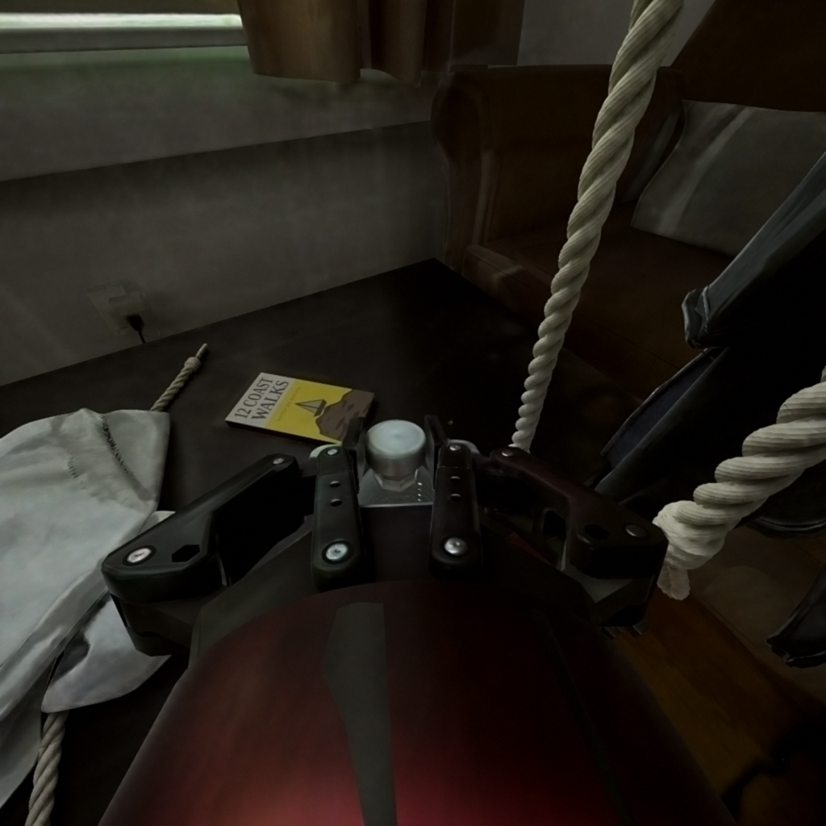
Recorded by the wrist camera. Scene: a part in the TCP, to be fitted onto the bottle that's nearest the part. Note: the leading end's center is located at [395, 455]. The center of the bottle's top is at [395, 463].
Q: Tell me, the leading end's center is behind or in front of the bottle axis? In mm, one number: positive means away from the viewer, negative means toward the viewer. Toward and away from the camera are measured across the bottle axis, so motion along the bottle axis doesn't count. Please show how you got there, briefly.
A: Leading end at [395, 455], bottle at [395, 463]
Gap along the axis ≈ 13.1 mm
Pushed straight on, it lands at [396, 469]
Its miss has a component of 5.3 px toward the viewer
Scale that way ≈ 1.64 px/mm
Offset = 5.3 / 1.64 = 3.2 mm
Answer: -3.2
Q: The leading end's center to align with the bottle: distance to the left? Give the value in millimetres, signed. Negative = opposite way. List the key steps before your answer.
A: Leading end at [395, 455], bottle at [395, 463]
Gap along the axis ≈ 13.1 mm
Pushed straight on, it lands at [396, 469]
Its miss has a component of 0.6 px to the right
Scale that way ≈ 1.9 px/mm
Offset = 0.6 / 1.9 = 0.3 mm
Answer: 0.3
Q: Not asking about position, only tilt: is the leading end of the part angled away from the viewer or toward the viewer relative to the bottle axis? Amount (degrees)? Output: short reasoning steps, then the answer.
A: If it were straight, the part would be seen about 33° from end-on
It's seen about 49° from end-on
Its tail end leans 49 - 33 = 16° away from the viewer, so its leading end points toward the viewer
Answer: toward, 16°
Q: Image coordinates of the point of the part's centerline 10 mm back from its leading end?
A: [395, 439]
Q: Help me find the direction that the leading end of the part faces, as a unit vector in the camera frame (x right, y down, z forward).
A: [0.01, 0.83, 0.56]
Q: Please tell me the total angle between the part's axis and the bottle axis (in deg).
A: 16°
